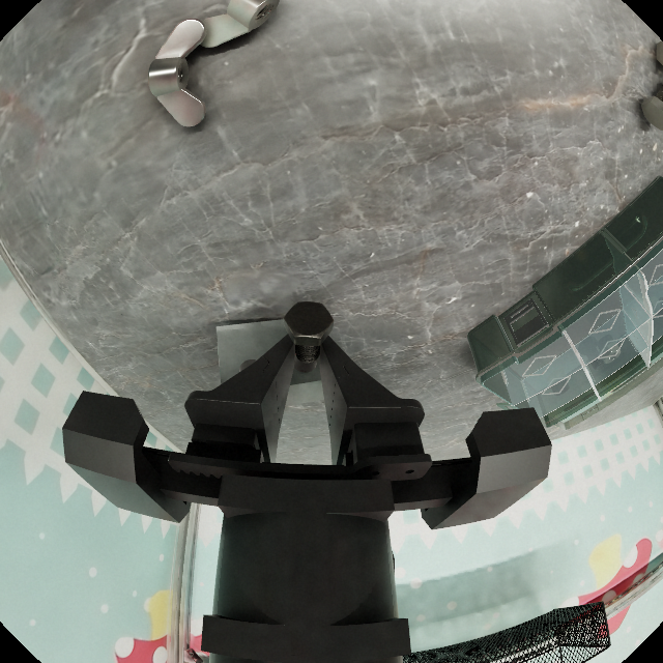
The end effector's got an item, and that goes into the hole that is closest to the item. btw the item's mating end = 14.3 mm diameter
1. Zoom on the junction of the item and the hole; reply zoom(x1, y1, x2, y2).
zoom(240, 280, 370, 410)
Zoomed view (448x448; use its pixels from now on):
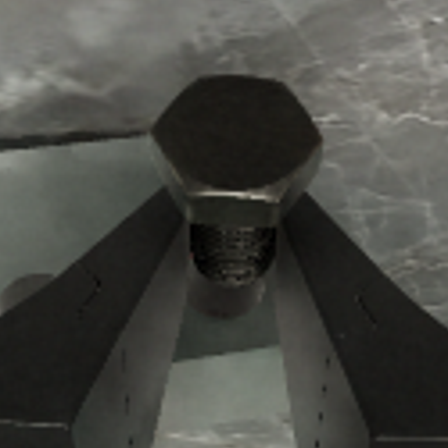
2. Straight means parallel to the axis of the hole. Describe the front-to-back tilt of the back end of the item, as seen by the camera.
Leaning toward the camera
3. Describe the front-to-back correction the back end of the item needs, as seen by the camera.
Leaning away from the camera
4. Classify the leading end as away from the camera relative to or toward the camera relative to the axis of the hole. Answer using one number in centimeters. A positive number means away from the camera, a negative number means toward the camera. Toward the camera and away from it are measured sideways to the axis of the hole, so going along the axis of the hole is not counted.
-0.78
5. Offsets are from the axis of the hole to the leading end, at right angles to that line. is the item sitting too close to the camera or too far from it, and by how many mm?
too close to the camera, 7.8 mm
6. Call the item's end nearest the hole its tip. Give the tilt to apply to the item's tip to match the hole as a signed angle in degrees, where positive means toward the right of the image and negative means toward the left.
-4.3°
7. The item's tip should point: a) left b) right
a
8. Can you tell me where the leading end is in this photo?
(232, 254)
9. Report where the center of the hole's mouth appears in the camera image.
(221, 283)
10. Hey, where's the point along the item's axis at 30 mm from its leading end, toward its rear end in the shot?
(236, 146)
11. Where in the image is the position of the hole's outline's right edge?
(263, 291)
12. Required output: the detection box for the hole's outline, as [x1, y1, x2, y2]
[178, 250, 263, 318]
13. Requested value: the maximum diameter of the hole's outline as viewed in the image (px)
85 px
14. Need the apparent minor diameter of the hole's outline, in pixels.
67 px
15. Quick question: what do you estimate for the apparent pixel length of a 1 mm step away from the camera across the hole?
4.3
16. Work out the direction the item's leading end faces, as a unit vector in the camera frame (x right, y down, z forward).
[-0.08, 0.58, 0.81]
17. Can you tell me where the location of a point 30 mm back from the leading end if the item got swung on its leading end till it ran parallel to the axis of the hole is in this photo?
(255, 129)
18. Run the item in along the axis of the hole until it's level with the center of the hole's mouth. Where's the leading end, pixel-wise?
(221, 318)
